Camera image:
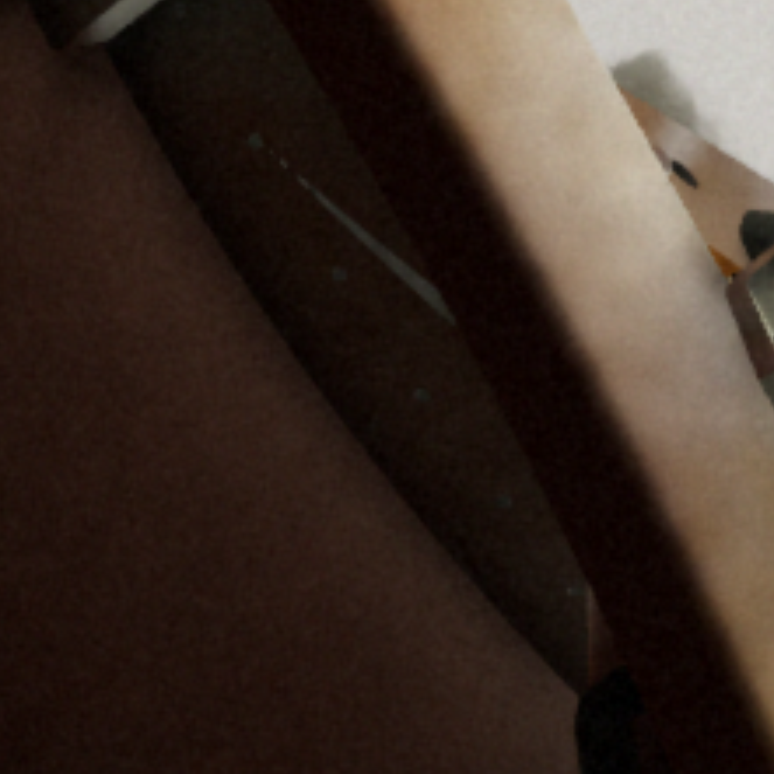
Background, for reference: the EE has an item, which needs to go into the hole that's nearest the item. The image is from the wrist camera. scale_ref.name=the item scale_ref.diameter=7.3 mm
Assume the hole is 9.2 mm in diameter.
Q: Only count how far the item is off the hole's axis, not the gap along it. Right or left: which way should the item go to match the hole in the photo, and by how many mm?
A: Right, 6 mm

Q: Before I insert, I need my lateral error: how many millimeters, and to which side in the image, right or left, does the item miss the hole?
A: 6 mm, left

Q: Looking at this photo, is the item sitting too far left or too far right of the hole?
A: It's sitting too far left.

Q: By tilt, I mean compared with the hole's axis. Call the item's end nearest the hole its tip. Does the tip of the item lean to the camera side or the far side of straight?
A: It leans to the far side, by 13°.
